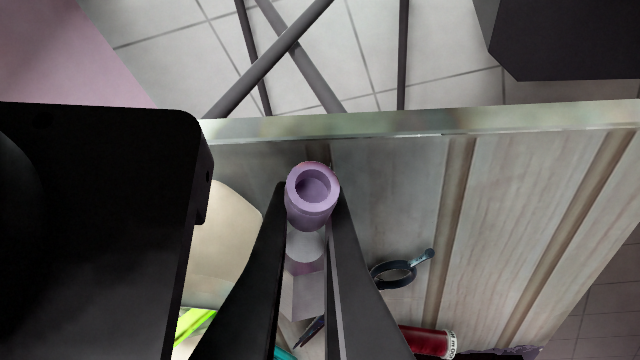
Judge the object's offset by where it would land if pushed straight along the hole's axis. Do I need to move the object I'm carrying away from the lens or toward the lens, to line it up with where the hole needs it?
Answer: I need to move it toward the lens.

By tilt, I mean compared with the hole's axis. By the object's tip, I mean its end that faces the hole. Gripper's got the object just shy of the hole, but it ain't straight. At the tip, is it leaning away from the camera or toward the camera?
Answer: Away

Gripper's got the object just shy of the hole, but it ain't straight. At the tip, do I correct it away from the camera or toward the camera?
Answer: Toward

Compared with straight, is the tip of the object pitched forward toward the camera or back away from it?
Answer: The tip is pitched back away from the camera.
